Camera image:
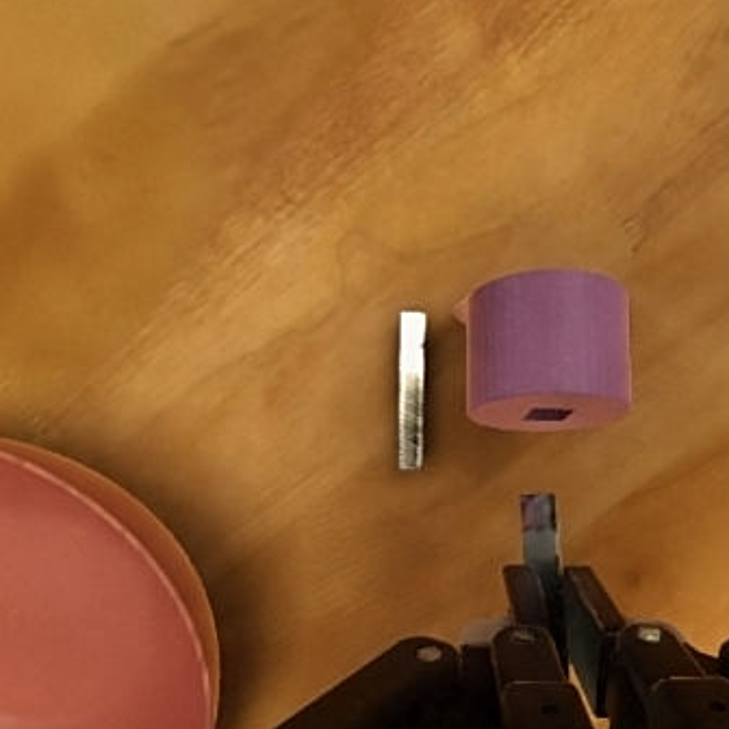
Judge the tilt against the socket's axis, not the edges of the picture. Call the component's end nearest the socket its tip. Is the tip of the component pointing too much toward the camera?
No

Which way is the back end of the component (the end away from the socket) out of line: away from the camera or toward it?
Toward it

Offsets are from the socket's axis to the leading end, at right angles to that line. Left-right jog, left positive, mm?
-3.0 mm

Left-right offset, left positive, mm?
3.0 mm

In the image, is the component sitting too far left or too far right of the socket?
Left
